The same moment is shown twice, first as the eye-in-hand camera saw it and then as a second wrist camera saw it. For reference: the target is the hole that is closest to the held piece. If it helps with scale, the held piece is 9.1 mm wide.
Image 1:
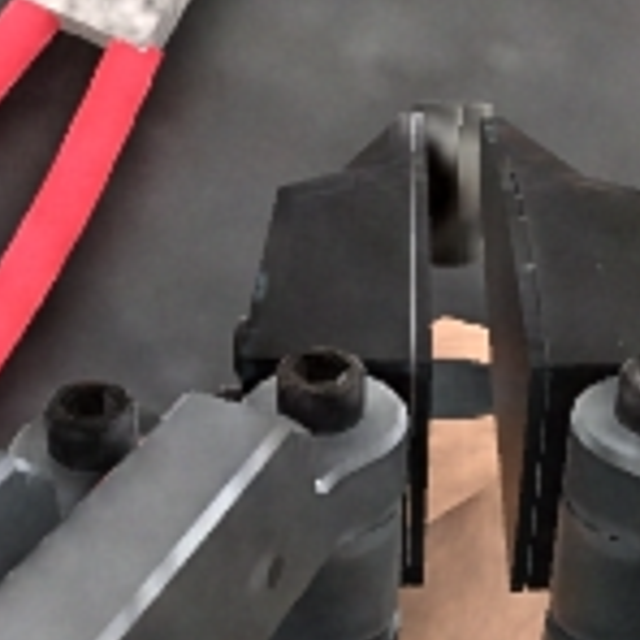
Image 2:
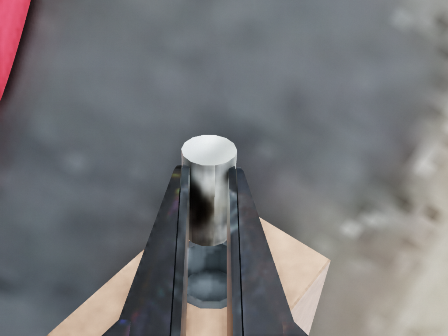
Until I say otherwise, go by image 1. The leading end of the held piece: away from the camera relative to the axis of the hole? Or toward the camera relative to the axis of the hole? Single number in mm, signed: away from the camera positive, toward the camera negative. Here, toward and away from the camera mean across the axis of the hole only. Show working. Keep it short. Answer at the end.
Image 1: leading end at [448, 259], hole at [450, 387]
Image 2: leading end at [208, 229], hole at [211, 270]
Let g be the gap along the axis, d the offset away from image 1's camera, and s the offset to the right in image 1
s ≈ -0.7 mm
In image 1 it looks 14.4 mm out along the axis: 0.91 g + 0.41 d = 14.4
In image 2 it looks 7.5 mm out along the axis: 0.56 g + 0.82 d - 0.02 s = 7.5
Solving: g = 16.9 mm, d = -2.4 mm
=> -2.4

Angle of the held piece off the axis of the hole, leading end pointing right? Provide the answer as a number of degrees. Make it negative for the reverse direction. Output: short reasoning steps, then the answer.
Leading end at [448, 259]
10 mm back along its center line: [449, 172]
If it were straight, that would be at [449, 174]
The difference has a component of 0.6 px left
At about 8.94 px/mm, that's 0.6 / 8.94 = 0.1 mm
Its back end leans asin(0.1 / 10) = 1° that way, so its leading end points right
=> 1

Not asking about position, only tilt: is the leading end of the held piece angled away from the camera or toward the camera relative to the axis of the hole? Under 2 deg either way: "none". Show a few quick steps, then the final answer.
Leading end at [448, 259]
10 mm back along its center line: [449, 172]
If it were straight, that would be at [449, 174]
The difference has a component of 3.2 px away from the camera
At about 2.17 px/mm, that's 3.2 / 2.17 = 1.5 mm
Its back end leans asin(1.5 / 10) = 9° that way, so its leading end points toward the camera
=> toward

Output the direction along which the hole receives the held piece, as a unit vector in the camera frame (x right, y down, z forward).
[0.01, 0.99, 0.13]

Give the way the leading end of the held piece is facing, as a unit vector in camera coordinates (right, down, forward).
[0.00, 1.00, -0.02]

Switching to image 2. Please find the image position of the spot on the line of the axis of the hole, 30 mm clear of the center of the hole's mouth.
[213, 169]

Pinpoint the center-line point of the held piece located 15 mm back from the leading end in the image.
[208, 162]

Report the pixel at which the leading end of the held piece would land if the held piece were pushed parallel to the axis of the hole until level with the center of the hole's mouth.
[207, 280]

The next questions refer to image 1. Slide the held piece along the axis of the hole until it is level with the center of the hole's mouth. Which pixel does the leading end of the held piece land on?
[444, 395]
